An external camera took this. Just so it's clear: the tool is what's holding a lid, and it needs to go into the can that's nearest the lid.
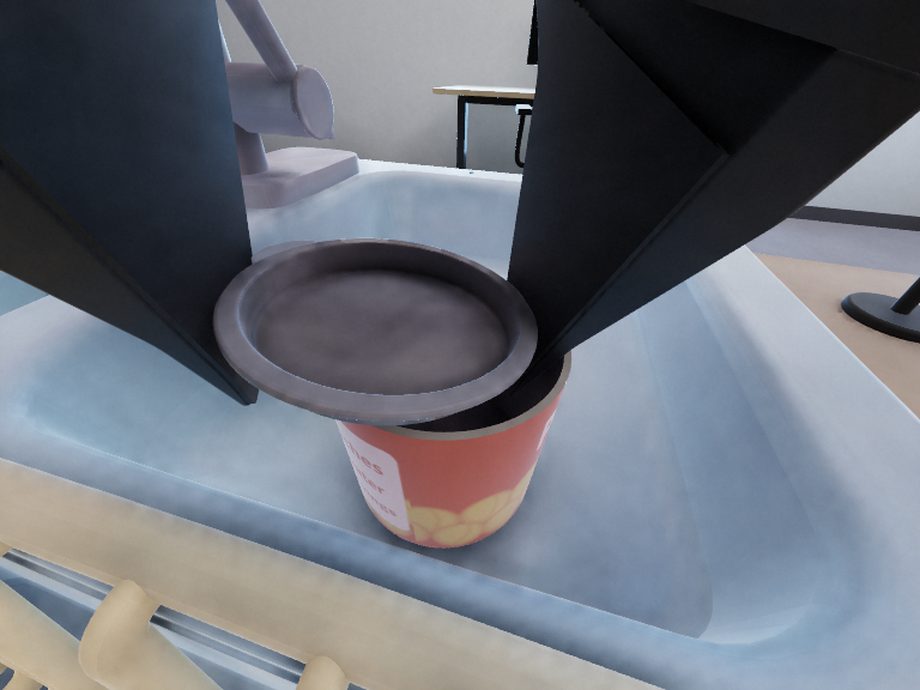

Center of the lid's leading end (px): (391, 327)
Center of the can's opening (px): (445, 336)
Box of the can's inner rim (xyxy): [325, 279, 564, 435]
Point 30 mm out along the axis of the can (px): (445, 216)
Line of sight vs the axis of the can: 51°
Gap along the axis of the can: 4 mm
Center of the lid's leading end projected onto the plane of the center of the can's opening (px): (393, 341)

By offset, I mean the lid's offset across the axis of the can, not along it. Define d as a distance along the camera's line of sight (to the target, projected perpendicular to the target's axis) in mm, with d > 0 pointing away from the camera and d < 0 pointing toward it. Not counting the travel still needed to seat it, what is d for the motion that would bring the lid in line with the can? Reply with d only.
1

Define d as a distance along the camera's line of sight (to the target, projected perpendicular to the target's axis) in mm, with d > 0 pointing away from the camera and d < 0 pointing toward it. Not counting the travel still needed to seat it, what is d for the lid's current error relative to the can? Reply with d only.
-1

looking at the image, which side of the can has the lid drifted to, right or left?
left

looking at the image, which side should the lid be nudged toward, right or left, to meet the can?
right

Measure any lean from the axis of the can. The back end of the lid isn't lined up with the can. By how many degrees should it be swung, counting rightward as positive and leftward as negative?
-8°

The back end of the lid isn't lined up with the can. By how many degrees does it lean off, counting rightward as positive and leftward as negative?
+8°
